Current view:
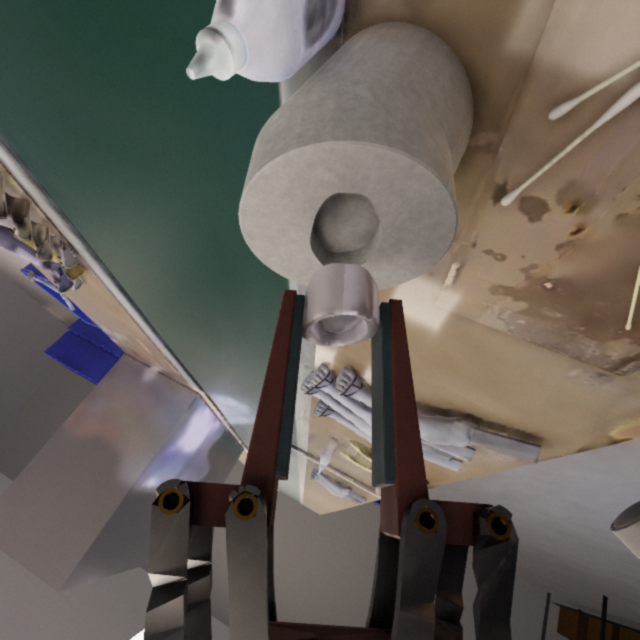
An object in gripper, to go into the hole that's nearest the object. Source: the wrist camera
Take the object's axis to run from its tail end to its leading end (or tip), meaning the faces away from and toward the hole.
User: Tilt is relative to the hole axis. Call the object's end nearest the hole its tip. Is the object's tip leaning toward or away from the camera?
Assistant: It's leaning toward the camera.

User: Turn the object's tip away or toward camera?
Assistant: away

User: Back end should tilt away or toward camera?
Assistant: toward
